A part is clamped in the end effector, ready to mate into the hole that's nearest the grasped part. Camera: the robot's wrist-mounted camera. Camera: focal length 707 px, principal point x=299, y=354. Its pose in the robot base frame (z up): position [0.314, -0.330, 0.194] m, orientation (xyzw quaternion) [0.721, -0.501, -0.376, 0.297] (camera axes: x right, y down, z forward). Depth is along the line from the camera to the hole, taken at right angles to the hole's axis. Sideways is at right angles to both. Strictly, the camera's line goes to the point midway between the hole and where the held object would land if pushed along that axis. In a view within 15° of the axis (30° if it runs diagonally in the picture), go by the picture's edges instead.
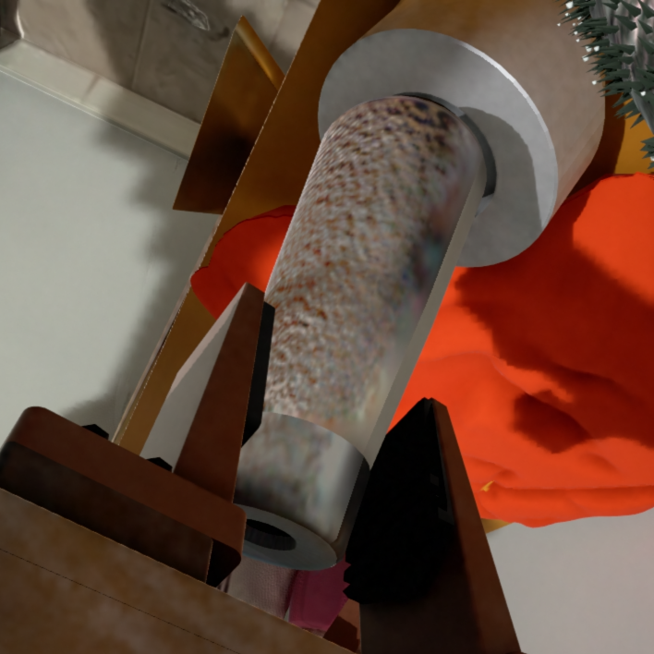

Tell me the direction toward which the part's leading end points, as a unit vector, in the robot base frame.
[0.01, -0.08, -1.00]

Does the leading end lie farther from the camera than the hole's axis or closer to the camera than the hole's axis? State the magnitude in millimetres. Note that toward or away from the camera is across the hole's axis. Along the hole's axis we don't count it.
Closer, 30.9 mm

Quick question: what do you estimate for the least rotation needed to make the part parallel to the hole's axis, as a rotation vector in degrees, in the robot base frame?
[-16, -3, 0]

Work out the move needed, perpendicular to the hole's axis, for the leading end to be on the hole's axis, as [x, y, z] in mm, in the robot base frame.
[-31.5, 0.1, -2.2]

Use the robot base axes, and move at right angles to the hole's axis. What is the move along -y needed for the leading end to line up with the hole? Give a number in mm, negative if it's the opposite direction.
-0.1

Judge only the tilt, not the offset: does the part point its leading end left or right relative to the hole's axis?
Left

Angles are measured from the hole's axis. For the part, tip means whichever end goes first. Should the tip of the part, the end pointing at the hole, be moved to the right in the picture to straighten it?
Yes
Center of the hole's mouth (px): x=426, y=162
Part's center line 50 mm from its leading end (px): x=357, y=287
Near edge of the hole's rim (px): x=469, y=117
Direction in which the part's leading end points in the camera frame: [0.32, -0.78, 0.54]

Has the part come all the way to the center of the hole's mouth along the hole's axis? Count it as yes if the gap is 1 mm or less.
No
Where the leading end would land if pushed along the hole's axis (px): x=466, y=86
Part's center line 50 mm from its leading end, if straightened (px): x=300, y=264
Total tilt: 17 degrees
